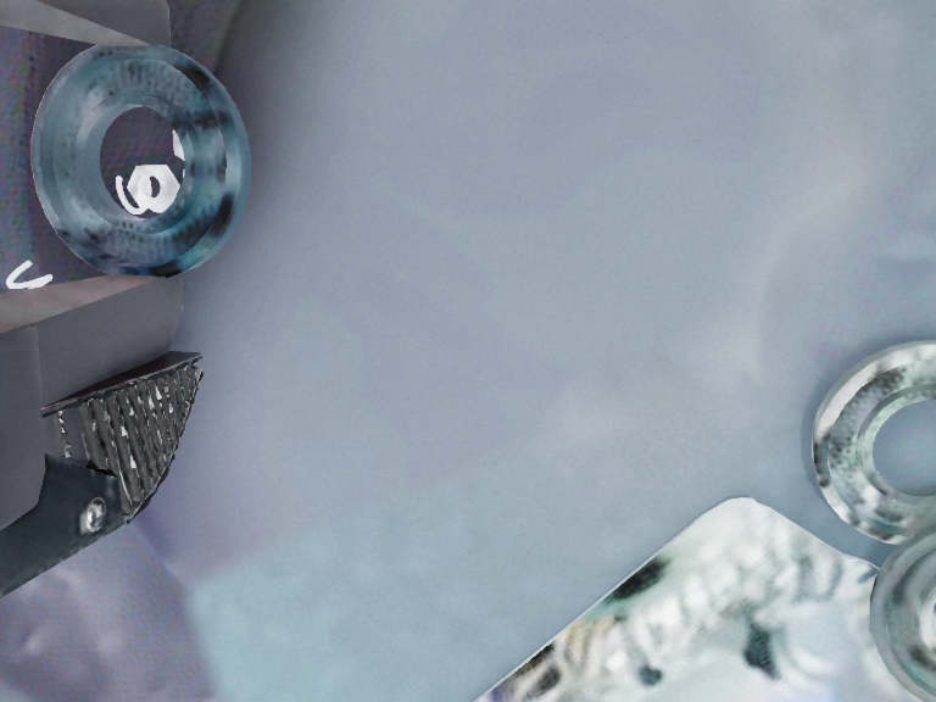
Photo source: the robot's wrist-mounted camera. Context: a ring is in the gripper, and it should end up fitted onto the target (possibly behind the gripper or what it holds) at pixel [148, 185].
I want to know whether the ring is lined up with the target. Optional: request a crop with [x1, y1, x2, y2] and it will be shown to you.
[0, 0, 310, 310]
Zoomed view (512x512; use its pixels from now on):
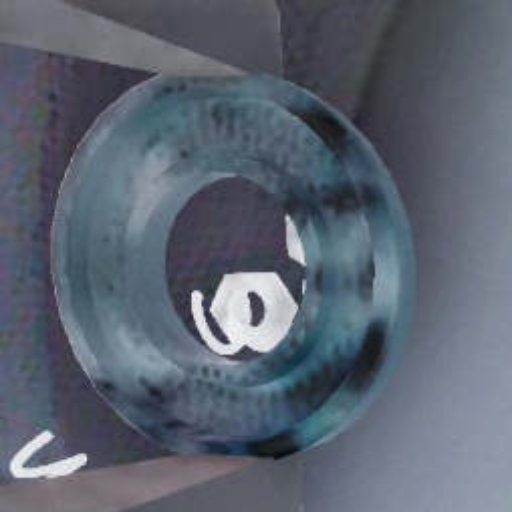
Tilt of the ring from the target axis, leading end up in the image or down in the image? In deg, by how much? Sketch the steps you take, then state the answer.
Leading end at x=245, y=270
10 mm back along its center line: x=195, y=267
If it were straight, that would be at x=208, y=268
The difference has a component of 0.6 px up in the image
At about 8.63 px/mm, that's 0.6 / 8.63 = 0.1 mm
Its tail end leans asin(0.1 / 10) = 1° that way, so its leading end points down in the image
So: 1° down
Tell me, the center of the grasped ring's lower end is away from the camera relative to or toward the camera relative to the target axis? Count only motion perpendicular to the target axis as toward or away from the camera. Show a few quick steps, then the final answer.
Leading end at x=245, y=270, target at x=245, y=307
Gap along the axis ≈ 4.7 mm
Pushed straight on, it lands at x=260, y=271
Its miss has a component of 16.9 px toward the camera
Scale that way ≈ 7.53 px/mm
Offset = 16.9 / 7.53 = 2.2 mm
So: Toward
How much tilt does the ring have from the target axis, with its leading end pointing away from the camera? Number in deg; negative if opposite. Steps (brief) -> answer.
Leading end at x=245, y=270
10 mm back along its center line: x=195, y=267
If it were straight, that would be at x=208, y=268
The difference has a component of 13.1 px away from the camera
At about 8.15 px/mm, that's 13.1 / 8.15 = 1.6 mm
Its tail end leans asin(1.6 / 10) = 9° that way, so its leading end points toward the camera
So: -9
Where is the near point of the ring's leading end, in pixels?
x=417, y=272
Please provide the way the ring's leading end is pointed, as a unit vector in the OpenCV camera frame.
[0.24, -0.17, 0.96]
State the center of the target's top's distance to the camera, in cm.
20.5 cm
